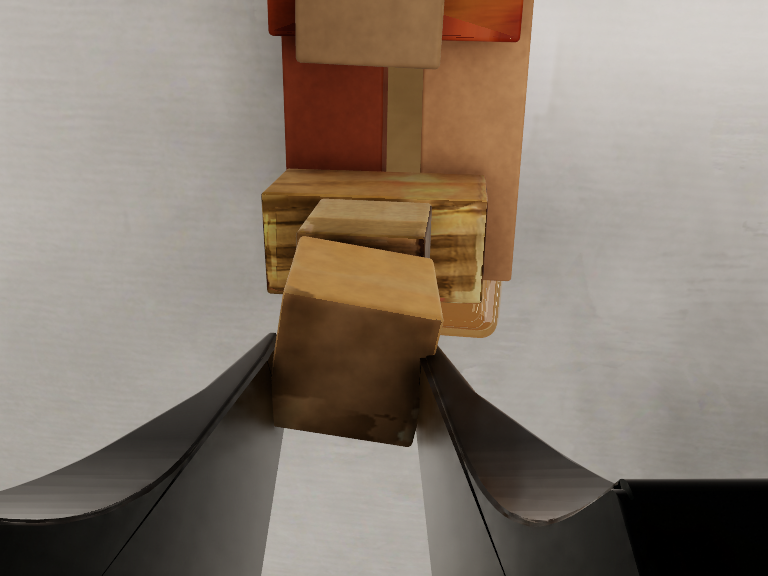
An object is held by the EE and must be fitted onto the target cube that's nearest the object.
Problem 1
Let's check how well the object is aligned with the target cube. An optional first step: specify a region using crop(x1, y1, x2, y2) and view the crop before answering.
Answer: crop(250, 200, 490, 440)
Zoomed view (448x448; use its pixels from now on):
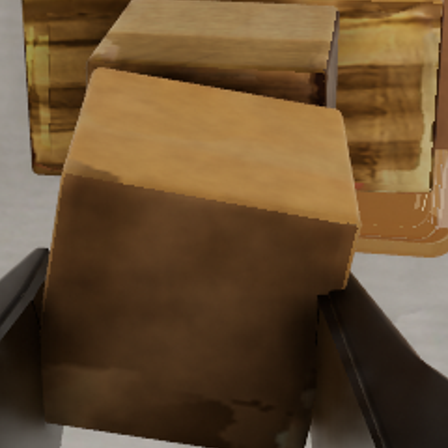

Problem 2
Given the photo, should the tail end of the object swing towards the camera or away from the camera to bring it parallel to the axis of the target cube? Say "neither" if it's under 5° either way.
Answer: neither

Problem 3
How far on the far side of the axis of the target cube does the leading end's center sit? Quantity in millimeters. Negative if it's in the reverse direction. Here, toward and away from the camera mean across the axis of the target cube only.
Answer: 0

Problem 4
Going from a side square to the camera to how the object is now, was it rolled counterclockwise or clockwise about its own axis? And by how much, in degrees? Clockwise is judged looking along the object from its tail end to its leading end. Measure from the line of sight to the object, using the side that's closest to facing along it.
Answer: Clockwise, 6.0°

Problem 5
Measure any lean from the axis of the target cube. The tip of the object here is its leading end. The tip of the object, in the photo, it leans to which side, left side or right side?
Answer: left

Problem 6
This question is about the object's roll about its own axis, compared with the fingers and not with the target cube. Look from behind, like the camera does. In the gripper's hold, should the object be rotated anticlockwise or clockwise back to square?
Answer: It should be rotated anticlockwise by 11.3 degrees.

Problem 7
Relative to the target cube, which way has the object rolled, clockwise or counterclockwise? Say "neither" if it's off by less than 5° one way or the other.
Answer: Clockwise

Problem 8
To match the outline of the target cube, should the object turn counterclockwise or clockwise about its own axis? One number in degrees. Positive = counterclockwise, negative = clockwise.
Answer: 10.3

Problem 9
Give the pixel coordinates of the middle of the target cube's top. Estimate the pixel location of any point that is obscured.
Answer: (204, 179)

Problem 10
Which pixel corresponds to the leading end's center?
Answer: (197, 197)

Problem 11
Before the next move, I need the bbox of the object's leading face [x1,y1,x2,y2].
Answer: [60, 63, 343, 320]

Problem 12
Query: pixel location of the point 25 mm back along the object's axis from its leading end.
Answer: (189, 306)

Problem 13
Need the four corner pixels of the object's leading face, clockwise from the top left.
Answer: (93, 63), (343, 107), (292, 320), (60, 282)

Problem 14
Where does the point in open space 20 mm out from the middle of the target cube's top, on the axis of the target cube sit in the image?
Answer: (178, 251)

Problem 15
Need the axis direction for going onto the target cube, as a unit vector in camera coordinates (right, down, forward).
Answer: [0.11, -0.38, 0.92]

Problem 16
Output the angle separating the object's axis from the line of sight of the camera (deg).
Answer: 26.1°

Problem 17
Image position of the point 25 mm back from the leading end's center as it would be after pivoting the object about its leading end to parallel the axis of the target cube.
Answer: (161, 297)

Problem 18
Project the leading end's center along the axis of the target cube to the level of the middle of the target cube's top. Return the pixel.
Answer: (203, 182)

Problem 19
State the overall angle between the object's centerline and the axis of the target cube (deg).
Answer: 6.8°
